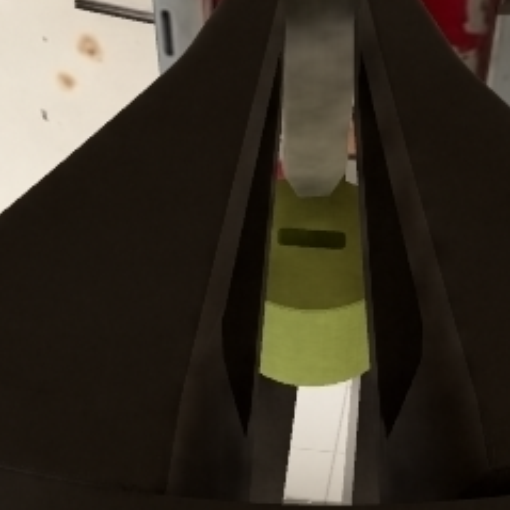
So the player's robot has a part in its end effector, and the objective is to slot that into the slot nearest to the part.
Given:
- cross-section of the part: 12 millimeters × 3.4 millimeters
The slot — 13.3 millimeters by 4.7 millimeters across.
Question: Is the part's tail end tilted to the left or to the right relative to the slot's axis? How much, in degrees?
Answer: 0°
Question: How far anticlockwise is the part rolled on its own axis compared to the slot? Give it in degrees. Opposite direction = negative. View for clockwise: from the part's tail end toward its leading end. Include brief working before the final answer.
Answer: Across its leading end, its midline runs from (295, 192) to (332, 189)
Matched to the slot, that would run from (295, 189) to (332, 192)
So it's rolled about 11° anticlockwise
So: 11
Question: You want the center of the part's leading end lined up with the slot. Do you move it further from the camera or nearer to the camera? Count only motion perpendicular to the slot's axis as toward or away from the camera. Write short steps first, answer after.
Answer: Leading end at (313, 190), slot at (311, 238)
Gap along the axis ≈ 4.1 mm
Pushed straight in, it lands at (313, 203)
Its miss has a component of 34.7 px further from the camera
Scale that way ≈ 3.65 px/mm
Offset = 34.7 / 3.65 = 9.5 mm
So: nearer
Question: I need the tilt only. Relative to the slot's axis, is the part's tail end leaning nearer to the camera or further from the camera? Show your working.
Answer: If it were straight, the part would be seen about 42° from end-on
It's seen about 24° from end-on
Its tail end leans 42 - 24 = 18° nearer to the camera, so its leading end points further from the camera
So: nearer
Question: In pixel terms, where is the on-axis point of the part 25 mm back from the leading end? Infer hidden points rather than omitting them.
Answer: (315, 134)
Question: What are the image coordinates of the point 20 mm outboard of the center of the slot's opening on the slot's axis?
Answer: (312, 171)
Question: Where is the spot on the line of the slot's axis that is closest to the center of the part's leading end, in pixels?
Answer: (311, 225)
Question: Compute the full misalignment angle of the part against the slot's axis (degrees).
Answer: 18°
